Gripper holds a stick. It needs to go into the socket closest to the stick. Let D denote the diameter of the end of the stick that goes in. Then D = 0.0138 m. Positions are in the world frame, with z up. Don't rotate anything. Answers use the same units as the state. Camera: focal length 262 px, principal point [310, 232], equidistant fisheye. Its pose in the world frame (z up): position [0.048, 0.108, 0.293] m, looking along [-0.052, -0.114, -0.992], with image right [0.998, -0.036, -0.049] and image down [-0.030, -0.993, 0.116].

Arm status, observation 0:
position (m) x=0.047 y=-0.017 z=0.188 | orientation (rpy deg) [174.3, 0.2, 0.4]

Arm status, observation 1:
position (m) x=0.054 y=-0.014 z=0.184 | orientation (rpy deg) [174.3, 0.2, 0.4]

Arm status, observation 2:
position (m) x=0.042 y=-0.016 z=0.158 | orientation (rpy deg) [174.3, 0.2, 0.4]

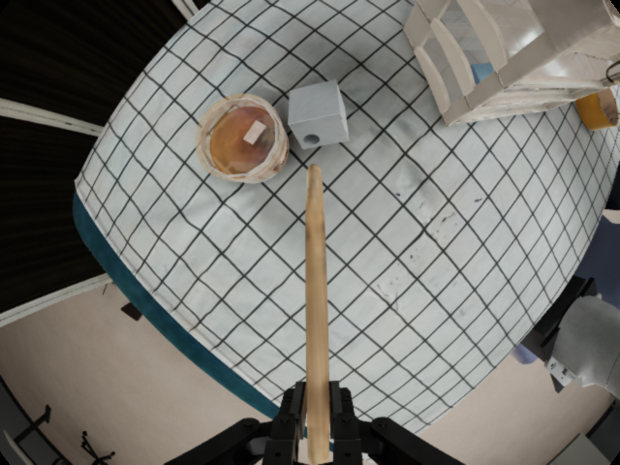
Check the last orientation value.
[174.3, 0.2, 0.4]

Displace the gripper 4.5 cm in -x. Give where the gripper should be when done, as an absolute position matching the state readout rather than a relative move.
x=-0.003 y=-0.016 z=0.158

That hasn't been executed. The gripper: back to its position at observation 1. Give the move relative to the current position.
x=0.012 y=0.002 z=0.026
